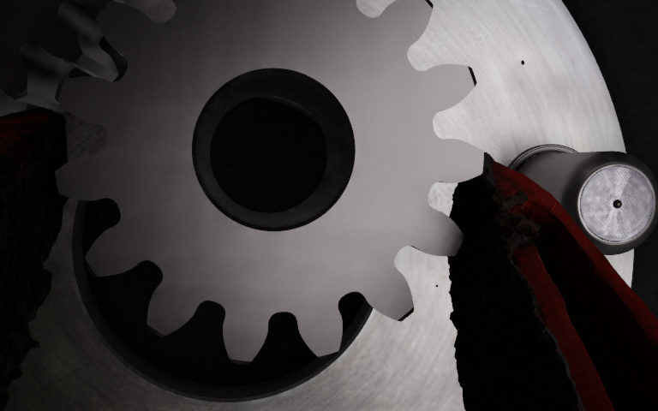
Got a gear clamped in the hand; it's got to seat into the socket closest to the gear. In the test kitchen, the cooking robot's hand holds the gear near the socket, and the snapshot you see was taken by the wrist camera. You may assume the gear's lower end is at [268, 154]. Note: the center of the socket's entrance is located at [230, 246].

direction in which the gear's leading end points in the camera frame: [-0.10, -0.05, 0.99]
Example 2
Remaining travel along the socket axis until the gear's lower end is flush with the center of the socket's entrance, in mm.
Unclear when looking along the axis: about 24 to 38 mm. A side view would help.
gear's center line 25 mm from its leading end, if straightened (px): [270, 151]
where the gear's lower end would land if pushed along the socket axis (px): [268, 156]
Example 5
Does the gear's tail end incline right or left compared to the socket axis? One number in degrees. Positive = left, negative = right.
-1
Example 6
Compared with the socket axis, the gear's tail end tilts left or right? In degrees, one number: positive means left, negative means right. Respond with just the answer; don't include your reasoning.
-1
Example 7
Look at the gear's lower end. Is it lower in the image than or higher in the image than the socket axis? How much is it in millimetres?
higher, 14.6 mm
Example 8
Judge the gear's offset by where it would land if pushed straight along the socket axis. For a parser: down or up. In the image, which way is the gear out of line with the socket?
up
